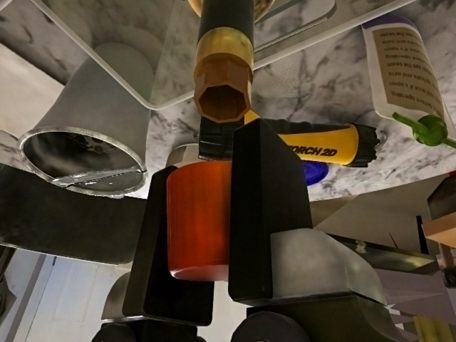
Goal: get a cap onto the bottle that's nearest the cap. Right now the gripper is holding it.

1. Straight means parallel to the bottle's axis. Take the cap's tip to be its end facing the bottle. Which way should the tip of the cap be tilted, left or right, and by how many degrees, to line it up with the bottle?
Right, 5 degrees

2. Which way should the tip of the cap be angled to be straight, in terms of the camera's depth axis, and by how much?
Away from the camera, 6°

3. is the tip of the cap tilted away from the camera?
no

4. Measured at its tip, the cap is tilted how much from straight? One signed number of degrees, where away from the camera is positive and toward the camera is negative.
-6°

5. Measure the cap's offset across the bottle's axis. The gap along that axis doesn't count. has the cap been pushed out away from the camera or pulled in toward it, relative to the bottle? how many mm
pulled in toward the camera, 5.9 mm

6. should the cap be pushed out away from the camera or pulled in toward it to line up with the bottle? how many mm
pushed out away from the camera, 5.9 mm
